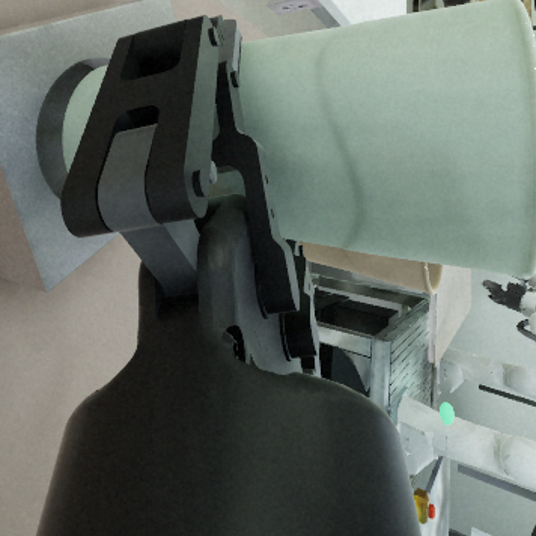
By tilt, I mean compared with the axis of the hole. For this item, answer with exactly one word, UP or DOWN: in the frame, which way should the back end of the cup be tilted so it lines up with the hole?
DOWN

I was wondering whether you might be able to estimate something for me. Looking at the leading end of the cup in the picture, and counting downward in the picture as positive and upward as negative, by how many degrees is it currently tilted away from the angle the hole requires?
+2°

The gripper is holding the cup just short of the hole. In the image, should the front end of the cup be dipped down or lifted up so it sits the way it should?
up

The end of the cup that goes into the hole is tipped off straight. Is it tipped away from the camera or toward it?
toward

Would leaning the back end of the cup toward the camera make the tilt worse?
No

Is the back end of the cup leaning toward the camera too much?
No
